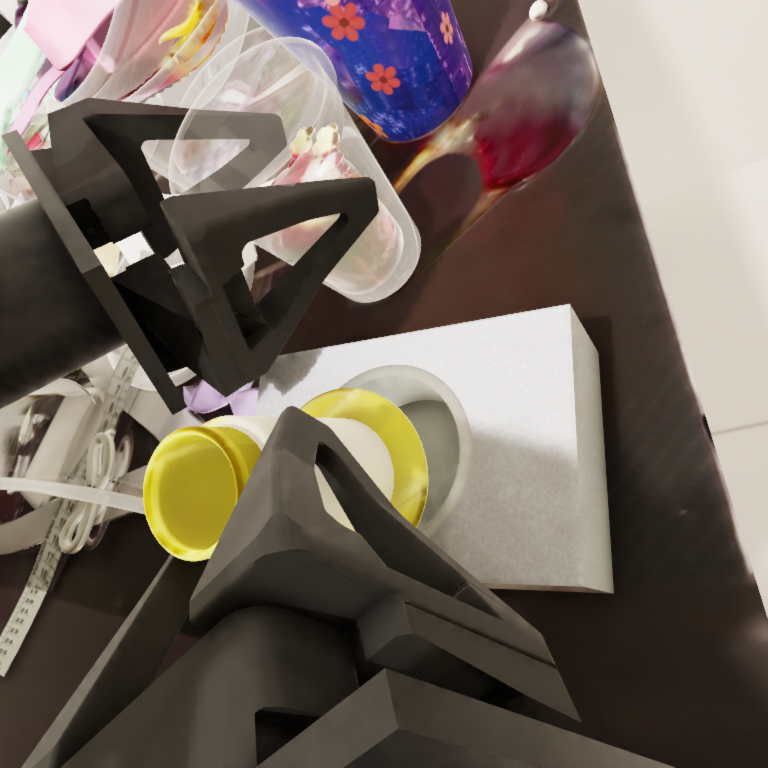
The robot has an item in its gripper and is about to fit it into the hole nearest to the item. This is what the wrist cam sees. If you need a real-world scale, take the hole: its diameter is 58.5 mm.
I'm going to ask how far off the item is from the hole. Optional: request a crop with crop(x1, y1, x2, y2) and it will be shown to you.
crop(50, 260, 510, 720)
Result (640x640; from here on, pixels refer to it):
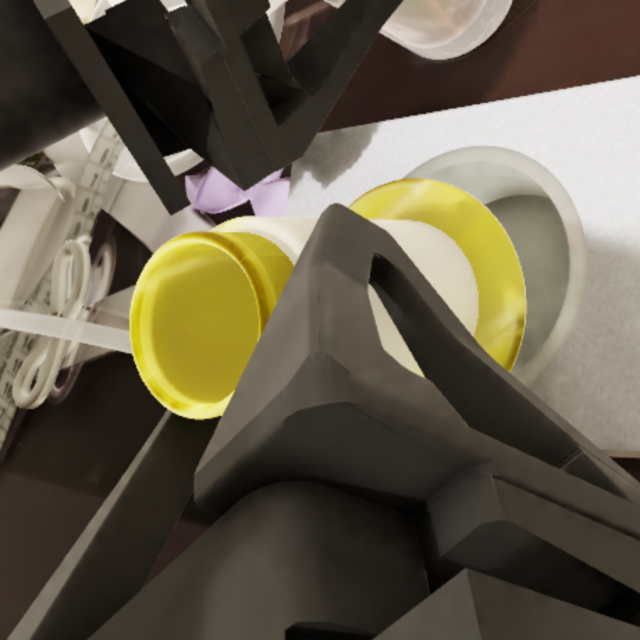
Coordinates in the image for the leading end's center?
(414, 301)
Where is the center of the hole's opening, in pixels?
(459, 273)
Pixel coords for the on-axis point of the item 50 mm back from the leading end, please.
(269, 316)
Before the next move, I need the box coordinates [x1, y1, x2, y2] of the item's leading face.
[315, 179, 526, 427]
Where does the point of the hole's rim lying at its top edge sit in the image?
(503, 164)
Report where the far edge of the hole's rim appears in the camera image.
(373, 239)
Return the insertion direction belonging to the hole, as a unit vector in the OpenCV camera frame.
[0.49, 0.32, 0.81]
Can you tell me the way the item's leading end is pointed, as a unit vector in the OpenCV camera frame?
[0.47, 0.08, 0.88]
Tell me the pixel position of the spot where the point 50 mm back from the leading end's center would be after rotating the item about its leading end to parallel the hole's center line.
(268, 247)
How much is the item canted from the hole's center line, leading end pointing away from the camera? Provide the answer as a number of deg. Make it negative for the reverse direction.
7
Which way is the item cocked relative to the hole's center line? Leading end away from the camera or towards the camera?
Away
